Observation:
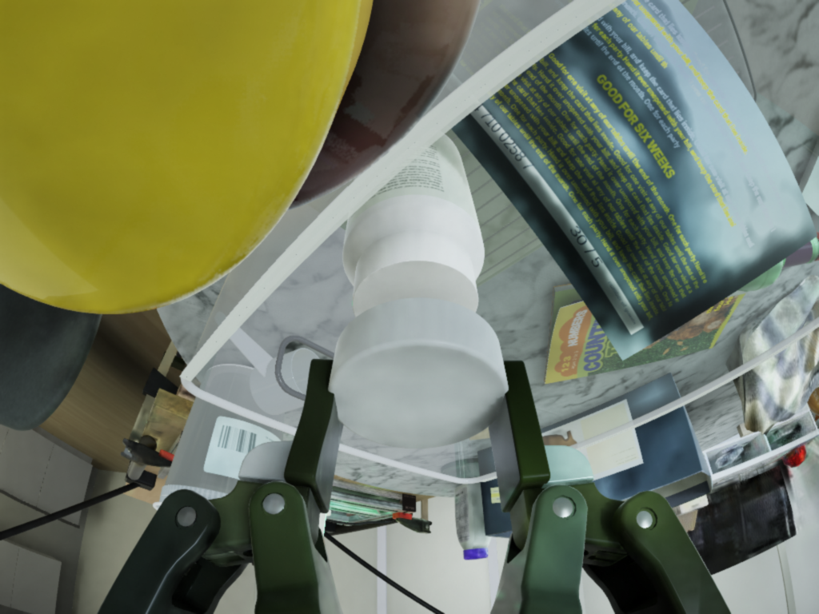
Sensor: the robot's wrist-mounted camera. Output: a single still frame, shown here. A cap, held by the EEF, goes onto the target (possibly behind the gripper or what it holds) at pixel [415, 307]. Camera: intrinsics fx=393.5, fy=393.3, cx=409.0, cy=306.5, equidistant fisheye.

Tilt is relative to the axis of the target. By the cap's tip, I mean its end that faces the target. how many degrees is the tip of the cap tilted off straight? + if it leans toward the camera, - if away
-9.1°

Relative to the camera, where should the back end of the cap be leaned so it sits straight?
Away from the camera

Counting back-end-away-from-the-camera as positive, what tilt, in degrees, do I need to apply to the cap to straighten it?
9.1 degrees

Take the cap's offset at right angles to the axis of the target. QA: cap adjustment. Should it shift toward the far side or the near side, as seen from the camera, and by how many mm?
Far side, 2.3 mm

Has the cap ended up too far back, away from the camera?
No

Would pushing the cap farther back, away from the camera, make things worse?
No
